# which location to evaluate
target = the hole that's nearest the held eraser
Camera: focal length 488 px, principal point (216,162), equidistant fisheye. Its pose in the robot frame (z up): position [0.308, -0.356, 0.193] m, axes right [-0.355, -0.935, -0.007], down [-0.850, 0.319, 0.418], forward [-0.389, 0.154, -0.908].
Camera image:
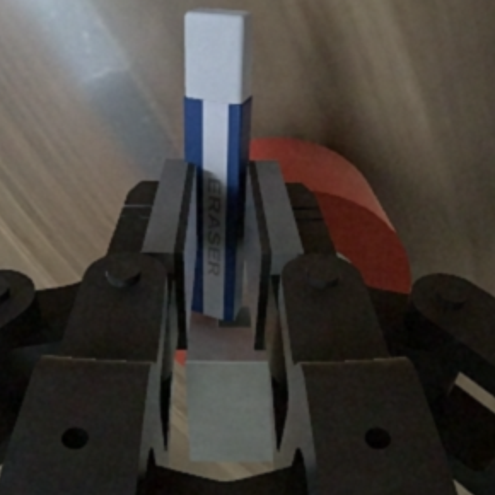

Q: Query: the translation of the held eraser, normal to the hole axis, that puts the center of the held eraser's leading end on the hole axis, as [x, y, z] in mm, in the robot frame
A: [-2.6, -6.7, 0.4]

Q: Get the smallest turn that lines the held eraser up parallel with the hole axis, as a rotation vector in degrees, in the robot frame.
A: [1, 2, 0]

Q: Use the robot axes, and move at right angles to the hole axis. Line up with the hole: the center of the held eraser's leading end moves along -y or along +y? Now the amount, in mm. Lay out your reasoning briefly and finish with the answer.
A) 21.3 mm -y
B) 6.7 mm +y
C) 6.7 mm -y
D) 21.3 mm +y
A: Move right ≈ 7.2 mm, along [-0.36, -0.93, 0.03]
Move to the far side ≈ -0.2 mm, along [-0.01, -0.03, -1.00]
y: 7.2 × -0.93 + -0.2 × -0.03 = -6.7 mm
Answer: C

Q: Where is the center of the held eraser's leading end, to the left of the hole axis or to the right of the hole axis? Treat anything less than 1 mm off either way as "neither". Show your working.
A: Leading end at (215,308), hole at (242,316)
Gap along the axis ≈ 2.6 mm
Pushed straight in, it lands at (215,315)
Its miss has a component of 27.3 px left
Scale that way ≈ 3.78 px/mm
Offset = 27.3 / 3.78 = 7.2 mm
Answer: left

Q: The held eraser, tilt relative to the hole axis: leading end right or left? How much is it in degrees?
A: 0°

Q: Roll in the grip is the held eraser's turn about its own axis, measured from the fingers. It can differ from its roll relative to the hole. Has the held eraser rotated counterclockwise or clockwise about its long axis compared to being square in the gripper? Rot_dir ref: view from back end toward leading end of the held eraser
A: clockwise

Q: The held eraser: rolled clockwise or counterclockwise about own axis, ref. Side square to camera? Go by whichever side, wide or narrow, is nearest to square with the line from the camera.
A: clockwise

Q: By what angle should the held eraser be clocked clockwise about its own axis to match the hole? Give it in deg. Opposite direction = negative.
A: -21

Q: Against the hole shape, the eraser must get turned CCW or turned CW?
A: CCW

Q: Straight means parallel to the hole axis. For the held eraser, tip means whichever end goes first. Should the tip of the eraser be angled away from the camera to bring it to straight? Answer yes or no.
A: no
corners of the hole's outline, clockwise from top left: (217,306), (266,306), (268,327), (217,327)
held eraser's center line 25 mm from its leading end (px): (216,230)
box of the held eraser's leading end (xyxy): [188, 293, 242, 323]
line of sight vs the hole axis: 47°
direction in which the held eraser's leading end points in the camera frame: [-0.01, 0.89, 0.45]
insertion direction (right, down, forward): [-0.01, 0.91, 0.42]
